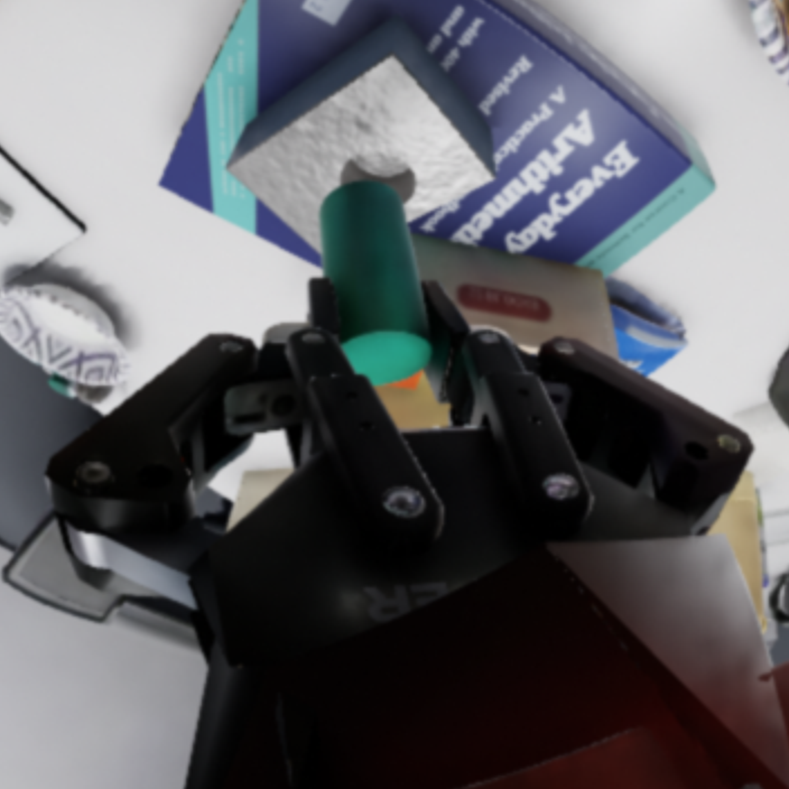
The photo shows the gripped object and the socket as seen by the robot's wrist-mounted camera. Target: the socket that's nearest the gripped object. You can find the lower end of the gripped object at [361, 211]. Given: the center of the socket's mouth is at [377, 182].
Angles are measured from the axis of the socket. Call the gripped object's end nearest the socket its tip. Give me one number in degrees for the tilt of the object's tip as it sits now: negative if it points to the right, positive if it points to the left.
+13°
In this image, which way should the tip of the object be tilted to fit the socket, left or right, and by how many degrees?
Right, 13 degrees
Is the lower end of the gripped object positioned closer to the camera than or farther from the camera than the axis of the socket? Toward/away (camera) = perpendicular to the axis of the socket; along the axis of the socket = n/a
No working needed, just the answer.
Closer
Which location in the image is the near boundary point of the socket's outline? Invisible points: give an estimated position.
[383, 151]
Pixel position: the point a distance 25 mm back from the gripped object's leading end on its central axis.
[369, 266]
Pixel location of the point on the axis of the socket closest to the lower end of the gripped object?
[367, 246]
